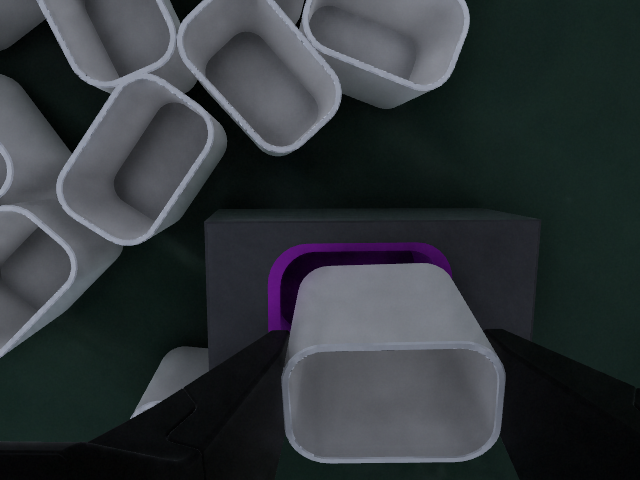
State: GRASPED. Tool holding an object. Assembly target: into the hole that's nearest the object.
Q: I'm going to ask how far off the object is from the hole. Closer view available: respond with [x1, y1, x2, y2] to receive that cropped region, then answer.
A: [200, 80, 510, 390]
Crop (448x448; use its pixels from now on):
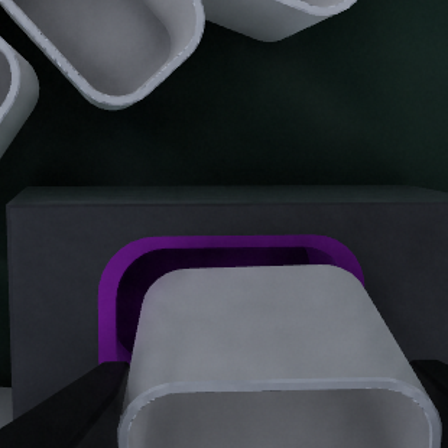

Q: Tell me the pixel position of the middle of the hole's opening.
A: [233, 325]

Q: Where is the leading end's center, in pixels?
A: [254, 331]

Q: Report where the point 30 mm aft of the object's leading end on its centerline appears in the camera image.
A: [269, 420]

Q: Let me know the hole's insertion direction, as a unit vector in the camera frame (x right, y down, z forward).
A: [-0.11, -0.15, 0.98]

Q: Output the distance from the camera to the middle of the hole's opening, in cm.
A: 13.8 cm

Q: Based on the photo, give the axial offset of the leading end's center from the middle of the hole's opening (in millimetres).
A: 5 mm

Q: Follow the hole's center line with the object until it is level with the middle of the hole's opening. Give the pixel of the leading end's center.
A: [248, 324]

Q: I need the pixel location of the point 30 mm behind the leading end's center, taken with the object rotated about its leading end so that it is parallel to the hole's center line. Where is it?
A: [299, 391]

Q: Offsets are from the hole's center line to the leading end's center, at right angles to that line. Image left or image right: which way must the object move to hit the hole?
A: Image left

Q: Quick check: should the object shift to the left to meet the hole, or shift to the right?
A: It should shift to the left.

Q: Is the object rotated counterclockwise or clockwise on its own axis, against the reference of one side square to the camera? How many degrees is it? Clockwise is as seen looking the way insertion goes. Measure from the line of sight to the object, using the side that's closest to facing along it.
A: clockwise, 8 deg

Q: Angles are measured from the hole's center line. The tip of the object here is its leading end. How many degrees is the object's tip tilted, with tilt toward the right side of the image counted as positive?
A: 8°

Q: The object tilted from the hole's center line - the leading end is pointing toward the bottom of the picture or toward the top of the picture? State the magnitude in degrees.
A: up, 9 deg

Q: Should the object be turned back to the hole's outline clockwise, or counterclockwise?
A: clockwise

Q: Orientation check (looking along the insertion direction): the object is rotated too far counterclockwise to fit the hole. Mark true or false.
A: True
